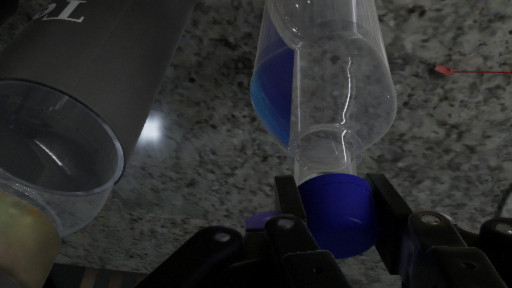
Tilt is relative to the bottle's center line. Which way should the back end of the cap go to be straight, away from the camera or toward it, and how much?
Toward the camera, 7 degrees.
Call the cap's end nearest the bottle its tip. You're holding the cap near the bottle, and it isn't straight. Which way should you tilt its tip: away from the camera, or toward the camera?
away
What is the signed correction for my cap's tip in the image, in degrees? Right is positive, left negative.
6°
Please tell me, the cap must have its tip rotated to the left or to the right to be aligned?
To the right.
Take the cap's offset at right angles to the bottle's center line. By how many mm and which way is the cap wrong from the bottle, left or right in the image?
2.0 mm right
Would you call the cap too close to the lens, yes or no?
Yes
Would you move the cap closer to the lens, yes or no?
No
